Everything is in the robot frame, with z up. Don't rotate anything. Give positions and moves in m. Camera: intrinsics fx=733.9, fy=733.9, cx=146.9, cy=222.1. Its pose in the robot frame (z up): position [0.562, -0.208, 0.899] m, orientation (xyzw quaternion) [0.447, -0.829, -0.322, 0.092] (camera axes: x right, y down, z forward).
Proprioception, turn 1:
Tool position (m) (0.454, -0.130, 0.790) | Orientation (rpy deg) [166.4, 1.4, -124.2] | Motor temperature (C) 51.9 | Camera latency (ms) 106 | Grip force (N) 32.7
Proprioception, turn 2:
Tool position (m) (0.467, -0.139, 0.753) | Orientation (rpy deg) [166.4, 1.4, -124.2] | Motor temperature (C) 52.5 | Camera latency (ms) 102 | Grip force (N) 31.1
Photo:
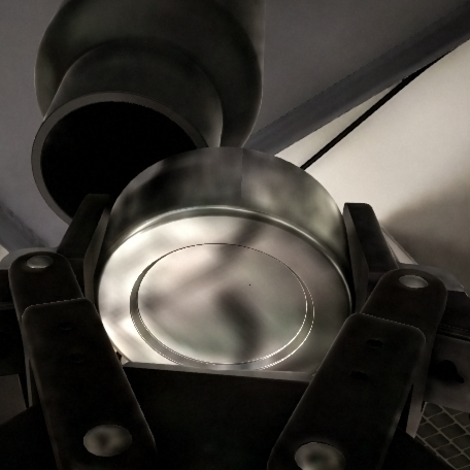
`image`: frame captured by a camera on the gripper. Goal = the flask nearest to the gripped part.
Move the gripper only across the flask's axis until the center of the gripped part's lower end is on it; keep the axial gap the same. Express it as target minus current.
(0.020, 0.021, 0.000)
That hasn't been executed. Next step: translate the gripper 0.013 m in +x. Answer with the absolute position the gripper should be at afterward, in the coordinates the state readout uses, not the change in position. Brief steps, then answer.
Now at (0.467, -0.139, 0.753)
Move by (0.013, 0.000, 0.000)
x: 0.467 + 0.013 = 0.480
y: -0.139 + 0.000 = -0.139
z: 0.753 + 0.000 = 0.753
Answer: (0.480, -0.139, 0.753)
